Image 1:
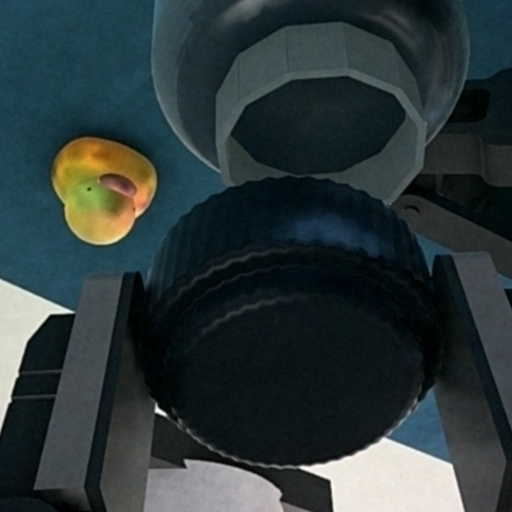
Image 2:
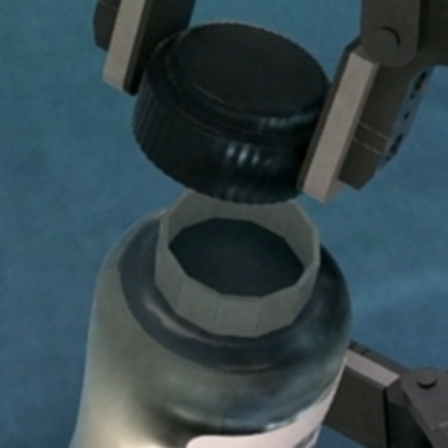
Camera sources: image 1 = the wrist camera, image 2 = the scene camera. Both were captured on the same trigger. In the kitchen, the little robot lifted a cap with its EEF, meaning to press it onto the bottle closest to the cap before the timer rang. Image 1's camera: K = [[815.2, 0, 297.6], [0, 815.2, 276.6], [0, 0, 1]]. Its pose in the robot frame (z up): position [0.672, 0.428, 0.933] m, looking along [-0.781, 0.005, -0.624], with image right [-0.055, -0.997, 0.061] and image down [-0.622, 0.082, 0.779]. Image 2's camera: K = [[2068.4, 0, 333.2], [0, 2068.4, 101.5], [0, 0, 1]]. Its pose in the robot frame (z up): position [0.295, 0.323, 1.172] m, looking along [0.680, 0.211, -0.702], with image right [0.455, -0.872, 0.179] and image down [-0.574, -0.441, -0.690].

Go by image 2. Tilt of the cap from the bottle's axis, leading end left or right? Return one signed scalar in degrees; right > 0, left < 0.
-4
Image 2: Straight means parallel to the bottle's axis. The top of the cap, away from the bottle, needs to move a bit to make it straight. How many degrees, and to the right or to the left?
4° to the left
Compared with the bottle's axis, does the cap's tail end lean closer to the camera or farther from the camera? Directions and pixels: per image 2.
farther
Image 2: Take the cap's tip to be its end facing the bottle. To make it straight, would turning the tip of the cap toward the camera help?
No
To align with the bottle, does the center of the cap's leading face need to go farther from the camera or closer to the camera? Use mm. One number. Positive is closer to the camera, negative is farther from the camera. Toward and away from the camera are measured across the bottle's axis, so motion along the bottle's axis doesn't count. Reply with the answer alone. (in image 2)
1.2
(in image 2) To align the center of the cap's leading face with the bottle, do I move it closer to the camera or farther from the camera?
closer
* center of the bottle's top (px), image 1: (321, 155)
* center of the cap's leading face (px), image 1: (288, 291)
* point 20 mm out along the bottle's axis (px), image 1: (331, 244)
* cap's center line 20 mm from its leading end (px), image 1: (294, 391)
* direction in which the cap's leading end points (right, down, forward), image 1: [-0.05, -0.63, 0.77]
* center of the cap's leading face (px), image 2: (227, 142)
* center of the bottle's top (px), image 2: (240, 238)
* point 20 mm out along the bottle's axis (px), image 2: (254, 177)
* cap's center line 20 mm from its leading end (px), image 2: (251, 66)
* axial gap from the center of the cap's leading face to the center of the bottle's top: 27.4 mm
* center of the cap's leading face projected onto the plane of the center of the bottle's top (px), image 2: (209, 227)
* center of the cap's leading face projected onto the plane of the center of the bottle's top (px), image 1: (279, 164)
